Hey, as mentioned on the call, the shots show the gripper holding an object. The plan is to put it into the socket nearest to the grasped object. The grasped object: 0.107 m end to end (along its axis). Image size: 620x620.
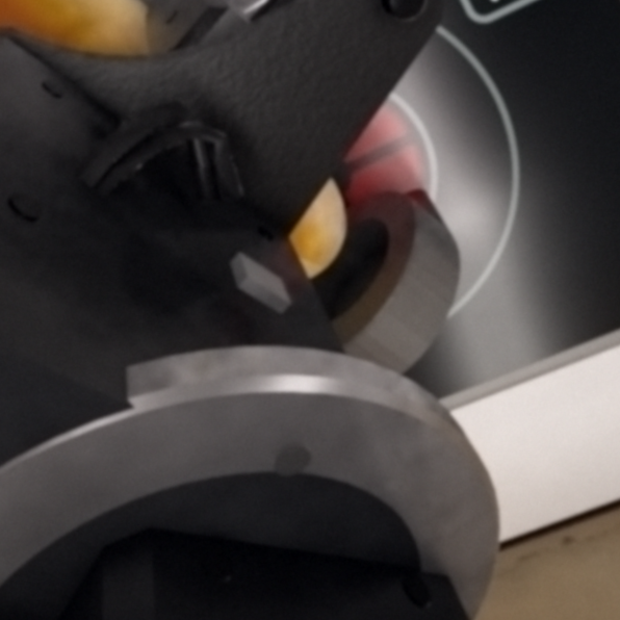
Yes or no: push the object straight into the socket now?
Yes. It's lined up and straight, so push it straight in.
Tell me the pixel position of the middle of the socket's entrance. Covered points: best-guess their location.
(344, 268)
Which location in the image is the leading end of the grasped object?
(327, 253)
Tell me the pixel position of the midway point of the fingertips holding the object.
(140, 96)
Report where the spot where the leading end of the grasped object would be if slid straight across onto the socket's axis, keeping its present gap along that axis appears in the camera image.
(326, 254)
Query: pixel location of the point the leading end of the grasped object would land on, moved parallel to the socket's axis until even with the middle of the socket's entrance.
(345, 267)
